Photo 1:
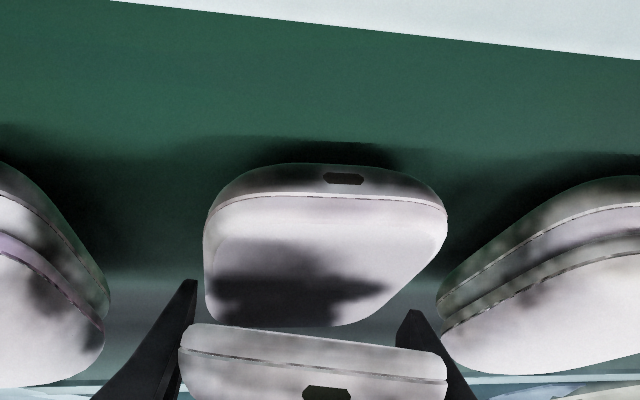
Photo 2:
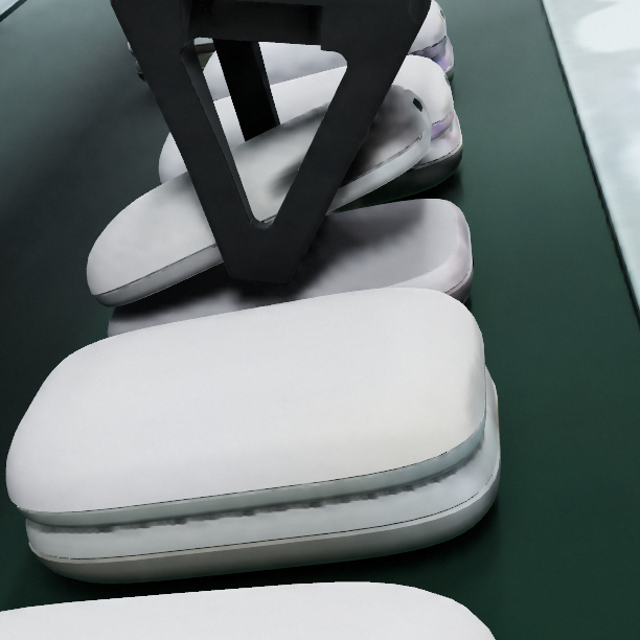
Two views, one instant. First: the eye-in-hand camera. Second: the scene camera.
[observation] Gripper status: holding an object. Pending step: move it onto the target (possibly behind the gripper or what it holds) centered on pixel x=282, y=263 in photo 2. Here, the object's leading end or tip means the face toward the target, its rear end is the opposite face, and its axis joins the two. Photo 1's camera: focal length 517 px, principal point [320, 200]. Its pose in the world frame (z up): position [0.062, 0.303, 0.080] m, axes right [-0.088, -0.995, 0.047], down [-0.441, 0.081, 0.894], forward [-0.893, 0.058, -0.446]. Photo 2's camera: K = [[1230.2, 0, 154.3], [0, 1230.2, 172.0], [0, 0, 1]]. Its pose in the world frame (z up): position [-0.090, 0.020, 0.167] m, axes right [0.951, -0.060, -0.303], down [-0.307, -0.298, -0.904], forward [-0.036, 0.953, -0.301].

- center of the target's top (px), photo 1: [308, 290]
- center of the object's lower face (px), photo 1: [299, 335]
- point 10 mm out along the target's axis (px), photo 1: [309, 326]
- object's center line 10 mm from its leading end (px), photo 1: [294, 374]
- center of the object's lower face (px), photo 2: [268, 217]
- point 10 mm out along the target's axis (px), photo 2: [271, 228]
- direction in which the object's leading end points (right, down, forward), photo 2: [0.48, 0.87, 0.11]
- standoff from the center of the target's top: 12.3 mm
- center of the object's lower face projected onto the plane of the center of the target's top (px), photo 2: [281, 259]
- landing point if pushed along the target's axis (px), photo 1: [298, 290]
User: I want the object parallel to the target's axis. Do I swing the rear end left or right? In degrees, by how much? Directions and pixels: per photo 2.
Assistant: 11° right
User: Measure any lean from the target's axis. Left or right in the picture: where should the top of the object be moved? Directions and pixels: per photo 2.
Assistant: Right
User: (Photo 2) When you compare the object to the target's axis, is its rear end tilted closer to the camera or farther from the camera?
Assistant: farther
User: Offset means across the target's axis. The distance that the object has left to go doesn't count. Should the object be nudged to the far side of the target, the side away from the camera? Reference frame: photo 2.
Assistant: No
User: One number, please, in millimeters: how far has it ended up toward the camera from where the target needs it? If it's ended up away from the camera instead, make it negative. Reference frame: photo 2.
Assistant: -2.7 mm
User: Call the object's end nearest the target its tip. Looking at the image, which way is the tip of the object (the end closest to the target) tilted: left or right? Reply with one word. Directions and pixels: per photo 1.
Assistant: right
